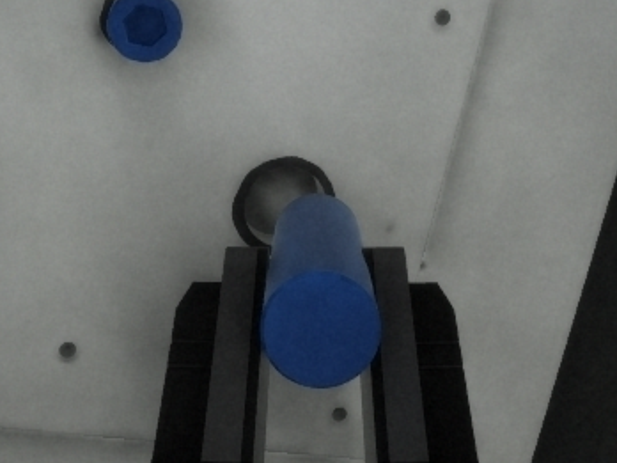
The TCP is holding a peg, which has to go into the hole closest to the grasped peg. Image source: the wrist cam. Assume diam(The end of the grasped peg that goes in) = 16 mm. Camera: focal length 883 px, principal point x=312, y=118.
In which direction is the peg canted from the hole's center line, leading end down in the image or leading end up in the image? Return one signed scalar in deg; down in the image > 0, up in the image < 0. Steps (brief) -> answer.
Leading end at x=317, y=234
50 mm back along its center line: x=318, y=330
If it were straight, that would be at x=407, y=356
The difference has a component of 29.9 px up in the image
At about 6.98 px/mm, that's 29.9 / 6.98 = 4.3 mm
Its back end leans asin(4.3 / 50) = 5° that way, so its leading end points down in the image
Final answer: 5
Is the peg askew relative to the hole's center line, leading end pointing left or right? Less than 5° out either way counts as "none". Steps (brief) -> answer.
Leading end at x=317, y=234
50 mm back along its center line: x=318, y=330
If it were straight, that would be at x=407, y=356
The difference has a component of 86.5 px left
At about 7.26 px/mm, that's 86.5 / 7.26 = 11.9 mm
Its back end leans asin(11.9 / 50) = 14° that way, so its leading end points right
Final answer: right
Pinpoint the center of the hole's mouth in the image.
x=285, y=207
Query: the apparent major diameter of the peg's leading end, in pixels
85 px
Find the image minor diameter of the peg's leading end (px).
83 px
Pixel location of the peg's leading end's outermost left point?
x=274, y=235
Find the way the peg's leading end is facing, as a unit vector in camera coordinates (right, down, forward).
[0.00, -0.12, 0.99]
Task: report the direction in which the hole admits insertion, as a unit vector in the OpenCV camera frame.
[-0.24, -0.20, 0.95]
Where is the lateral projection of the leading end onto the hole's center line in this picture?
x=306, y=236
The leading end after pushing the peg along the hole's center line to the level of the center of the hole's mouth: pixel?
x=295, y=205
